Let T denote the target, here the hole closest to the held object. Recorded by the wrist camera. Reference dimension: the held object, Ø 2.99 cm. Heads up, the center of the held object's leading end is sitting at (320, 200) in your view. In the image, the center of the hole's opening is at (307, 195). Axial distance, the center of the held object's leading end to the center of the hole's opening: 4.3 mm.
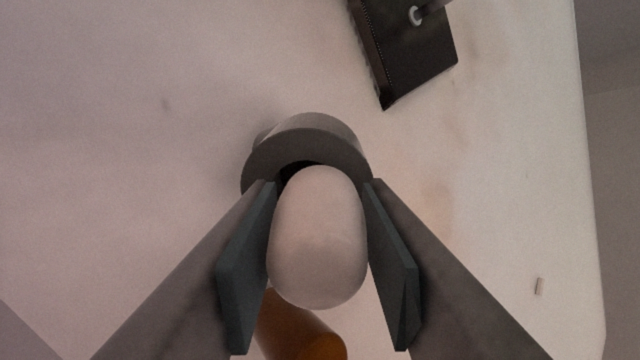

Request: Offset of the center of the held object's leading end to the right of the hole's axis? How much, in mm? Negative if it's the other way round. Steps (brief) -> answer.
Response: Leading end at (320, 200), hole at (307, 195)
Gap along the axis ≈ 4.3 mm
Pushed straight in, it lands at (320, 195)
Its miss has a component of 13.5 px to the right
Scale that way ≈ 2.42 px/mm
Offset = 13.5 / 2.42 = 5.6 mm
=> 5.6
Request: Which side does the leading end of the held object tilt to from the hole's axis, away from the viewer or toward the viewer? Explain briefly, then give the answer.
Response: Leading end at (320, 200)
30 mm back along its center line: (317, 242)
If it were straight, that would be at (316, 254)
The difference has a component of 10.8 px toward the viewer
At about 2.83 px/mm, that's 10.8 / 2.83 = 3.8 mm
Its rear end leans asin(3.8 / 30) = 7° that way, so its leading end points away from the viewer
=> Away
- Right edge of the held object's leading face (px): (357, 205)
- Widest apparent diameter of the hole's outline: 75 px
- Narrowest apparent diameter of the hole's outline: 65 px
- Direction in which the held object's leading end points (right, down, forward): [0.02, -0.30, 0.95]
